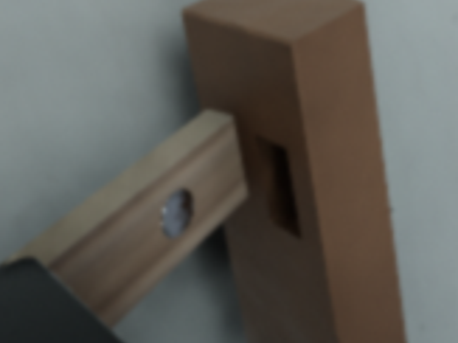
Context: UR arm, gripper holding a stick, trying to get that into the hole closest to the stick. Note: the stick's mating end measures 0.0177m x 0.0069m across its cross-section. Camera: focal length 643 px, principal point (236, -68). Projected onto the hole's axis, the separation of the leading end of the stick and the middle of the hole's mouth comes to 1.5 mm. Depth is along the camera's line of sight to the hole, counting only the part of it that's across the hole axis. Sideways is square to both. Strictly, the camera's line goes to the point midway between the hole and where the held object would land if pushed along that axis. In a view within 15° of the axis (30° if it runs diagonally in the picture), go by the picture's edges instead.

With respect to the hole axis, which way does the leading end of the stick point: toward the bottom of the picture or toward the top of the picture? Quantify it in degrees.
7° up
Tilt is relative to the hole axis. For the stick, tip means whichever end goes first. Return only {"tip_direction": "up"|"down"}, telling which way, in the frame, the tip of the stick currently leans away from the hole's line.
{"tip_direction": "up"}
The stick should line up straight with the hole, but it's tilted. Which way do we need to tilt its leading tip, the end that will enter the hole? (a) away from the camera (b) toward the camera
b
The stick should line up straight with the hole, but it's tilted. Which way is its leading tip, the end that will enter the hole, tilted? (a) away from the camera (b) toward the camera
a
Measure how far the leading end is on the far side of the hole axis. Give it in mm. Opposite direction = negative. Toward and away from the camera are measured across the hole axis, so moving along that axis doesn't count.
7
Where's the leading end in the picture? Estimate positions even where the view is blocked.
(228, 152)
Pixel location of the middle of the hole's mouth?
(278, 186)
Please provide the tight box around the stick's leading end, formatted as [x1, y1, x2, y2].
[206, 108, 249, 196]
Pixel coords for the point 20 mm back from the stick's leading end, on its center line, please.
(156, 214)
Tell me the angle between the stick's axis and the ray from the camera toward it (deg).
53
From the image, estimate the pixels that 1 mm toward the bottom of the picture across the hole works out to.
5.8
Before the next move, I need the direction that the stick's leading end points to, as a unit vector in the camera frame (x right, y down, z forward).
[0.61, -0.28, 0.74]
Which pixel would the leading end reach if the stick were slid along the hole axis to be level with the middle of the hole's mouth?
(233, 148)
